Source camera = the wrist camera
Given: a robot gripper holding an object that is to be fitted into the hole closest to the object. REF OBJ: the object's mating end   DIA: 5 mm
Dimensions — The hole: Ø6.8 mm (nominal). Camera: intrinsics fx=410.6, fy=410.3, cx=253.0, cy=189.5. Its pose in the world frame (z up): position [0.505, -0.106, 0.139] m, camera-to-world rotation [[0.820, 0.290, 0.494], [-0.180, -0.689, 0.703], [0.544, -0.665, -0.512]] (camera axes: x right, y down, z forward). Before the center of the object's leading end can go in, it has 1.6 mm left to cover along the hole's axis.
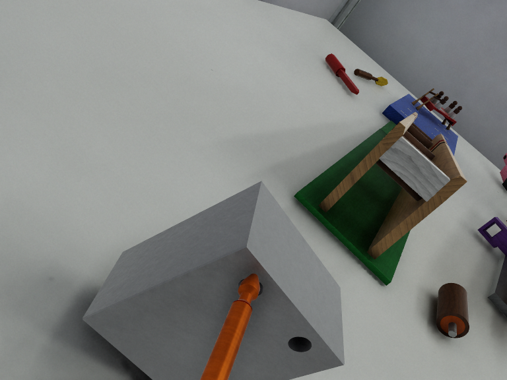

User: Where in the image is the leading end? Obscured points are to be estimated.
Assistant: x=254, y=276
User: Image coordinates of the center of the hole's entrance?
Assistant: x=250, y=287
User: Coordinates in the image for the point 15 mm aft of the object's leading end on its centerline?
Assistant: x=237, y=319
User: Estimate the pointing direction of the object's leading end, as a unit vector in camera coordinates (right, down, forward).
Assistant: [0.25, -0.47, 0.85]
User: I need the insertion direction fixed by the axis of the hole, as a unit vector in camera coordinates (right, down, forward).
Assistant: [0.14, -0.53, 0.84]
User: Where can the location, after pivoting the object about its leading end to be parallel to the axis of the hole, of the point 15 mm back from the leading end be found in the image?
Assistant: x=245, y=323
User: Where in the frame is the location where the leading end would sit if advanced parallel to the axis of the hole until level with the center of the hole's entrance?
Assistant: x=255, y=271
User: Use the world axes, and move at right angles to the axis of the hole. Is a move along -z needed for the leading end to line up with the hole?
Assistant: Yes
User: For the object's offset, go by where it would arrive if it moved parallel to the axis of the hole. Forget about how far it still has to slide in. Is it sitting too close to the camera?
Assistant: Yes
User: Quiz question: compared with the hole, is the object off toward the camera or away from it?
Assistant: Toward it
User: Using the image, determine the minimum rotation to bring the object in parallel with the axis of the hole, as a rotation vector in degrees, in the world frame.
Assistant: [-1, 0, 8]
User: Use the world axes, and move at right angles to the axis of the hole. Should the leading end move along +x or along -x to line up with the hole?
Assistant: +x
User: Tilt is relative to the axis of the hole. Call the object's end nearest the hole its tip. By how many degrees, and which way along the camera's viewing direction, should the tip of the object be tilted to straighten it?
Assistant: 2.6° toward the camera
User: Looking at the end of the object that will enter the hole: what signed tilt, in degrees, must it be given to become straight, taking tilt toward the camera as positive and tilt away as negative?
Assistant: 2.6°
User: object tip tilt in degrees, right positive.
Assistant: 7.3
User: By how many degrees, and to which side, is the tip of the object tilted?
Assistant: 7.3° to the right
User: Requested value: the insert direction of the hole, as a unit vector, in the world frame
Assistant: [0.37, 0.93, 0.00]
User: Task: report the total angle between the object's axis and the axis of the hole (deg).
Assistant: 7.8
